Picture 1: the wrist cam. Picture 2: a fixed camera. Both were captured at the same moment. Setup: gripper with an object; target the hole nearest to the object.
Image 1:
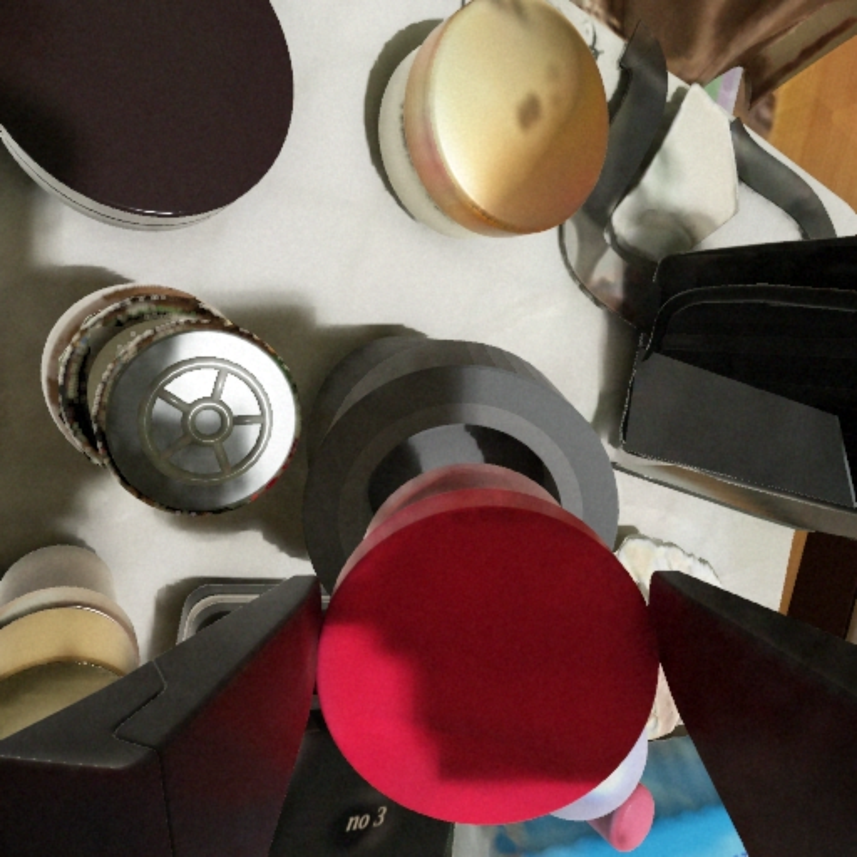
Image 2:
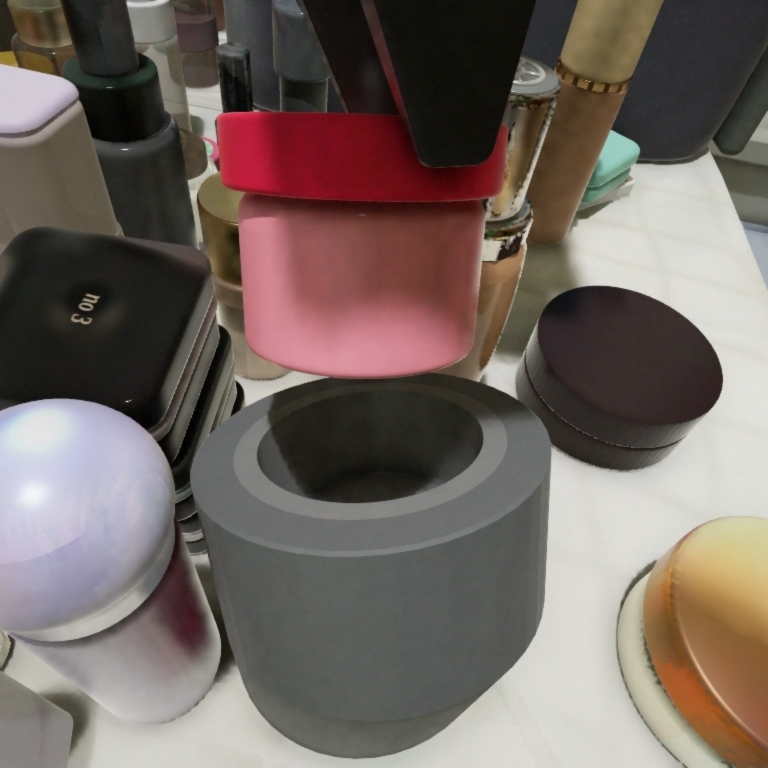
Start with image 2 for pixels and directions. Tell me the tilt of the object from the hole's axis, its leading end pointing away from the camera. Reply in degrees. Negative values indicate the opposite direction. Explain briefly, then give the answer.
Leading end at (360, 339)
30 mm back along its center line: (363, 196)
If it were straight, that would be at (347, 196)
The difference has a component of 0.2 px away from the camera
At about 0.53 px/mm, that's 0.2 / 0.53 = 0.4 mm
Its rear end leans asin(0.4 / 30) = 1° that way, so its leading end points toward the camera
So: -1

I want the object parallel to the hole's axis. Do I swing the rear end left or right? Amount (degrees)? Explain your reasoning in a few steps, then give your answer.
Leading end at (360, 339)
30 mm back along its center line: (363, 196)
If it were straight, that would be at (347, 196)
The difference has a component of 15.9 px right
At about 5.02 px/mm, that's 15.9 / 5.02 = 3.2 mm
Its rear end leans asin(3.2 / 30) = 6° that way, so its leading end points left
So: left, 6 degrees
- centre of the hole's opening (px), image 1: (460, 522)
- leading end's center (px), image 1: (469, 568)
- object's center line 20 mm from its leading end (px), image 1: (476, 607)
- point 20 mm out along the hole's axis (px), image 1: (465, 557)
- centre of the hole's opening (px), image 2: (370, 436)
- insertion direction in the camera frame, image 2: [0.07, 0.91, 0.40]
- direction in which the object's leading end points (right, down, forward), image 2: [-0.03, 0.92, 0.38]
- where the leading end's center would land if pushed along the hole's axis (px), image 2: (370, 438)
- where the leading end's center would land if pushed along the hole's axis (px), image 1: (463, 522)

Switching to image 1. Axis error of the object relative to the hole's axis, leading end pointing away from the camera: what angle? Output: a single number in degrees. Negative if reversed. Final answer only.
+6

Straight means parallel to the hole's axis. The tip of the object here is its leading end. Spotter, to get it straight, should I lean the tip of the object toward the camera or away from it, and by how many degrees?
Toward the camera, 6°
